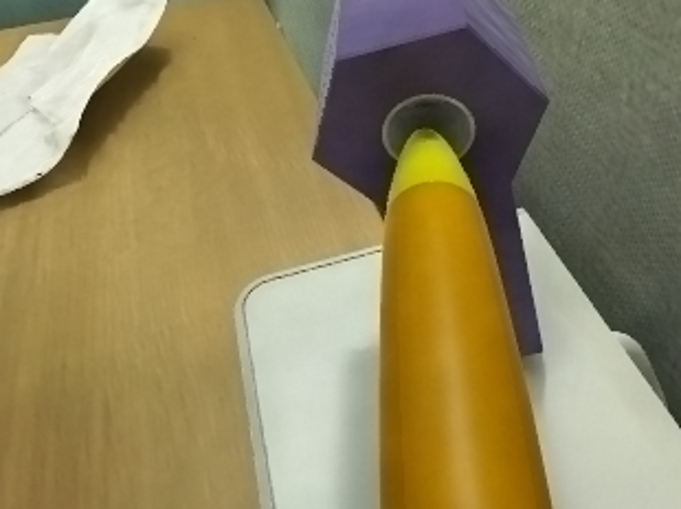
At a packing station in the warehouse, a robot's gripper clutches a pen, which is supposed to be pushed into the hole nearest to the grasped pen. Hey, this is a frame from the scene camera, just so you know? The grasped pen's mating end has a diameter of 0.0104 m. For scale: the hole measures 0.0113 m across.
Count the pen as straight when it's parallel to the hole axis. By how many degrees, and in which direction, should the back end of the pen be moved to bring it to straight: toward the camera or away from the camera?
4°, away from the camera
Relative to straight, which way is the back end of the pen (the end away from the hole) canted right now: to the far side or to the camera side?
Camera side
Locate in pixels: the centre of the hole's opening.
[428, 133]
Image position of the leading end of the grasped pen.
[424, 140]
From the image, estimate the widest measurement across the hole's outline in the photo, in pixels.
84
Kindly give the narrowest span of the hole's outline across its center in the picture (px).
67
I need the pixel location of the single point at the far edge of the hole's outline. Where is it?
[432, 165]
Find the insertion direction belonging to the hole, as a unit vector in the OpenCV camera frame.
[-0.05, -0.59, 0.81]
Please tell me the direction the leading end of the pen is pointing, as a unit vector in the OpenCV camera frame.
[-0.05, -0.53, 0.85]
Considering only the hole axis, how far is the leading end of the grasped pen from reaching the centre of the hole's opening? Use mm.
0.9 mm
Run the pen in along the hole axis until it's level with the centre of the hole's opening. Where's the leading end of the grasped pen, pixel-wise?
[424, 136]
